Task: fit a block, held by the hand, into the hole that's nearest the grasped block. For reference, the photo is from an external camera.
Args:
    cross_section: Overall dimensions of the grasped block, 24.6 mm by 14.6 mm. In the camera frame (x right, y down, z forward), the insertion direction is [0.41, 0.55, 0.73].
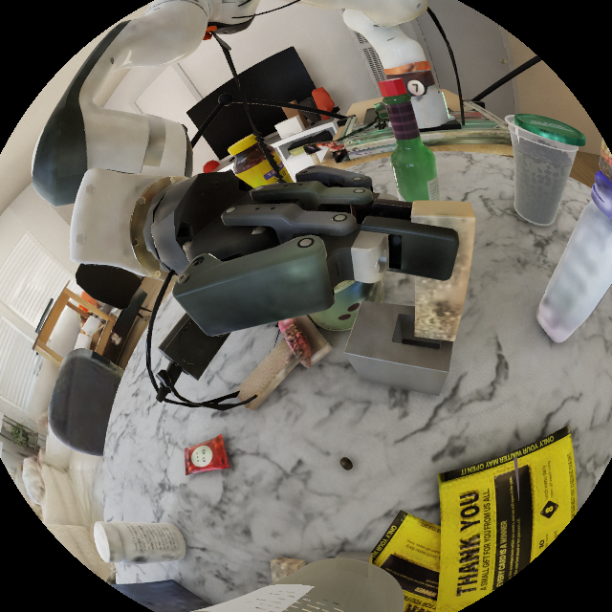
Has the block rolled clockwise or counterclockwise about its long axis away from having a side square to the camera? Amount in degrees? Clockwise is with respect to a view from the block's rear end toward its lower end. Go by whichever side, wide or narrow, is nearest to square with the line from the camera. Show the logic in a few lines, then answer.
Across its lower end, its midline runs from [415, 326] to [455, 331]
Square to the camera, that would run from [416, 326] to [455, 332]
So it's rolled about 2° counterclockwise
Final answer: 2° counterclockwise
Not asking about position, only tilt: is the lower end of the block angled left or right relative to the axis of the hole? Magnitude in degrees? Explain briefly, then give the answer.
Lower end at [435, 329]
50 mm back along its center line: [442, 260]
If it were straight, that would be at [439, 272]
The difference has a component of 4.6 px right
At about 2.22 px/mm, that's 4.6 / 2.22 = 2.1 mm
Its rear end leans asin(2.1 / 50) = 2° that way, so its lower end points left
Final answer: 2° left
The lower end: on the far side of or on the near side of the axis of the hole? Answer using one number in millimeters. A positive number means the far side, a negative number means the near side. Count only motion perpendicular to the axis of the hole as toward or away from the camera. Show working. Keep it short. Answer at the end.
Lower end at [435, 329], hole at [418, 330]
Gap along the axis ≈ 3.5 mm
Pushed straight in, it lands at [435, 332]
Its miss has a component of 1.1 px to the near side
Scale that way ≈ 1.47 px/mm
Offset = 1.1 / 1.47 = 0.7 mm
Final answer: -0.7
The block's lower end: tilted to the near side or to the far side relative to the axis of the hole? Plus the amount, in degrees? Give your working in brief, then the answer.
If it were straight, the block would be seen about 28° from end-on
It's seen about 37° from end-on
Its rear end leans 37 - 28 = 9° to the far side, so its lower end points to the near side
Final answer: 9° to the near side
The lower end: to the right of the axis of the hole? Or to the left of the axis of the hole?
right
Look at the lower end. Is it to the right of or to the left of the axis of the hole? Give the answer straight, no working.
right
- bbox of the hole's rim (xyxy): [391, 313, 444, 349]
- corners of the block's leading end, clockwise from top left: [417, 317], [455, 321], [454, 342], [414, 336]
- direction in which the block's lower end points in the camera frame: [0.33, 0.67, 0.67]
